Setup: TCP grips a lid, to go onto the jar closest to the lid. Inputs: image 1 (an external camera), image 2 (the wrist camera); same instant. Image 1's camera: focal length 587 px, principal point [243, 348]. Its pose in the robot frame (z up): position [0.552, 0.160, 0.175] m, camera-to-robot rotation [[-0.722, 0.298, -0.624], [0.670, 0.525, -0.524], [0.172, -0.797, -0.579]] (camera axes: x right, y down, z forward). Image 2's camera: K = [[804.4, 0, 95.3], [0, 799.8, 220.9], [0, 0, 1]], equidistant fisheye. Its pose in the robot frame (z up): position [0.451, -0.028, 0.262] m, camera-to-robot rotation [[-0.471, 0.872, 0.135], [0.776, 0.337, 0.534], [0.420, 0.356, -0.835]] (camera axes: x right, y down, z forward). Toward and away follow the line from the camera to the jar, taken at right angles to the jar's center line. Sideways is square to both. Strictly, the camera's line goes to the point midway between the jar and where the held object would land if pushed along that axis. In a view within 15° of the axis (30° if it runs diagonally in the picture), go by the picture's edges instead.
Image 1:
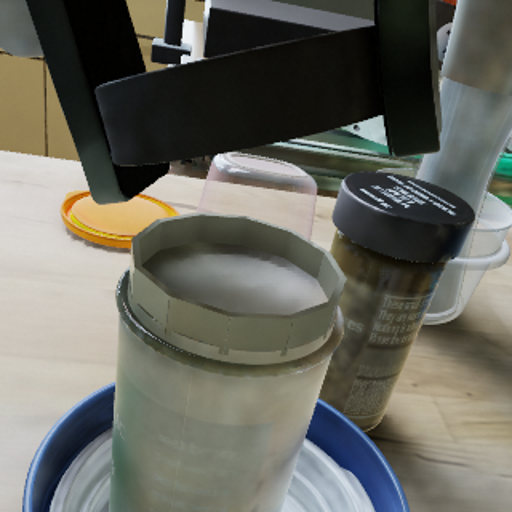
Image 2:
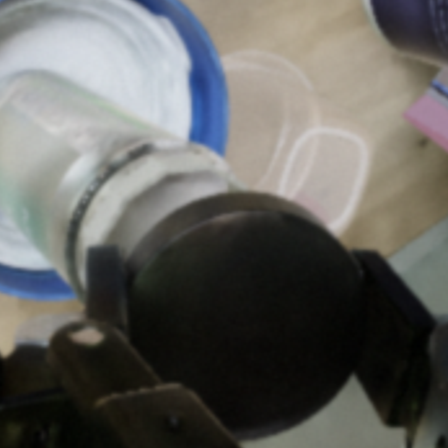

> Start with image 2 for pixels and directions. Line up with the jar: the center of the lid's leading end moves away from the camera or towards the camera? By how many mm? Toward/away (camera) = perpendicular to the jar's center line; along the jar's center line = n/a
away, 0.3 mm
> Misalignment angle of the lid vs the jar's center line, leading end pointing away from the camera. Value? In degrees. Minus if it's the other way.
21
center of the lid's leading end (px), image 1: [253, 132]
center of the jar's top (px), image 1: [239, 258]
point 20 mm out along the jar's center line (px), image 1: [257, 161]
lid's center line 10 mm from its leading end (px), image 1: [242, 71]
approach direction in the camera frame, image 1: [-0.17, 0.80, 0.58]
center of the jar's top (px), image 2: [180, 254]
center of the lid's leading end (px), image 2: [236, 308]
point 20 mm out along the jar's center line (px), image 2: [229, 291]
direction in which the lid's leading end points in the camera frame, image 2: [-0.03, -0.31, 0.95]
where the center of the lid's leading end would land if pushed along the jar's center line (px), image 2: [174, 260]
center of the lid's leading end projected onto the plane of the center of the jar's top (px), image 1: [230, 258]
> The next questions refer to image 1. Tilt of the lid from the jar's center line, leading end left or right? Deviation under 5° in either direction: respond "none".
right
